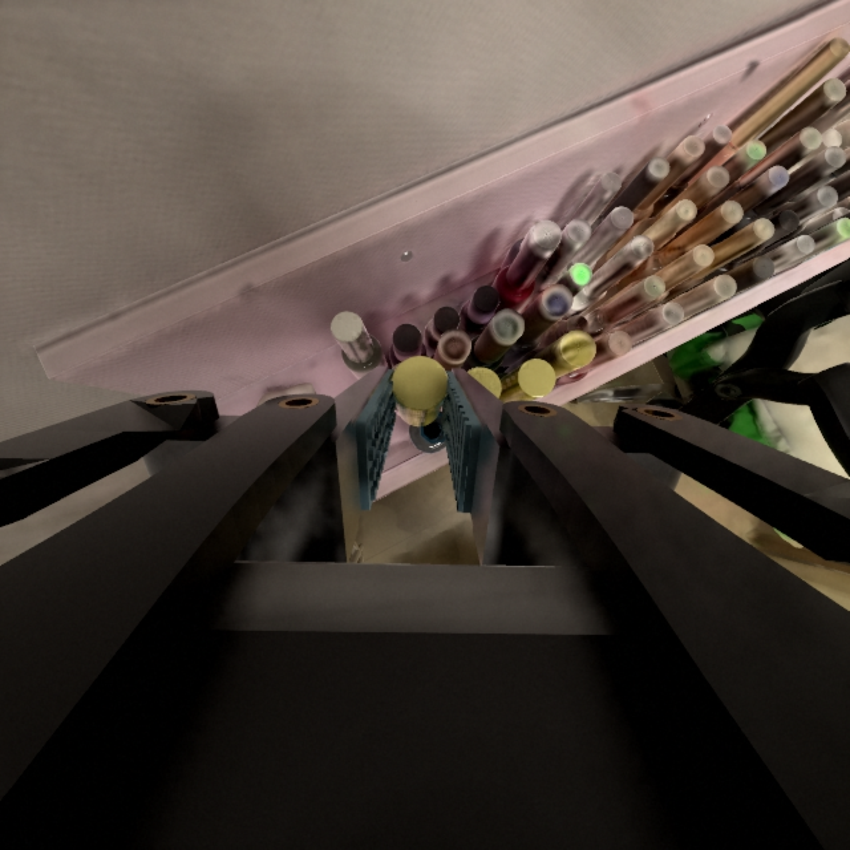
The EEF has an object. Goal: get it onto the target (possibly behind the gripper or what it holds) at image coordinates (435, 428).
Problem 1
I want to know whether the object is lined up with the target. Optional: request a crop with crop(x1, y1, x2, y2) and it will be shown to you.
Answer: crop(350, 320, 490, 460)
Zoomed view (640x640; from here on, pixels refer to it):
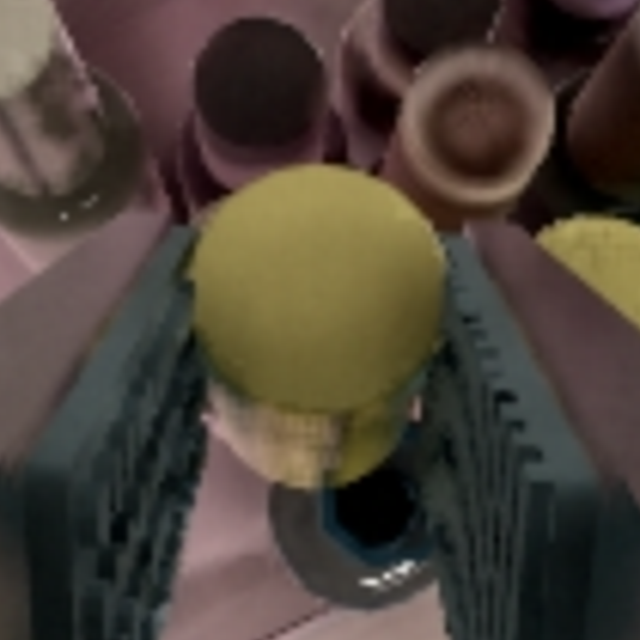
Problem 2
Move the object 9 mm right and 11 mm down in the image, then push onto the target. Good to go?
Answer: No. Swing the object's tail end 6° down in the image, pivoting on its leading end. Then make that move, and guide it straight on.
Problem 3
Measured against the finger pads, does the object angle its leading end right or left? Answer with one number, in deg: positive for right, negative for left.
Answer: -1
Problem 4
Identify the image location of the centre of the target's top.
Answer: (390, 495)
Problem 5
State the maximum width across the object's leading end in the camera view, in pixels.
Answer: 200
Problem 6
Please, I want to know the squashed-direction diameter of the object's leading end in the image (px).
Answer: 193
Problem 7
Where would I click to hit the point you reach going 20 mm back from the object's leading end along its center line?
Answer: (316, 339)
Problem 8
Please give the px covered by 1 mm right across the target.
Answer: 9.1
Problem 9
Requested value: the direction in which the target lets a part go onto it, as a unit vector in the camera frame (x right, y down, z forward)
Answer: [-0.04, 0.06, 1.00]
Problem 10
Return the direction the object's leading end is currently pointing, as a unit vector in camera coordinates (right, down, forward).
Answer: [-0.04, 0.16, 0.99]
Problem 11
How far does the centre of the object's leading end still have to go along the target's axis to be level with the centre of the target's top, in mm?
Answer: Can't tell exactly when looking along the axis: roughly 0 to 15 mm. A look from the side would settle it.
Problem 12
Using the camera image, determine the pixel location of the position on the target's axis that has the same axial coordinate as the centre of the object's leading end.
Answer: (395, 492)
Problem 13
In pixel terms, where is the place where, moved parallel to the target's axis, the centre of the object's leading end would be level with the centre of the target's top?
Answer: (312, 397)
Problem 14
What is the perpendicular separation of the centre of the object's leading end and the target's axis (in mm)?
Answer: 14
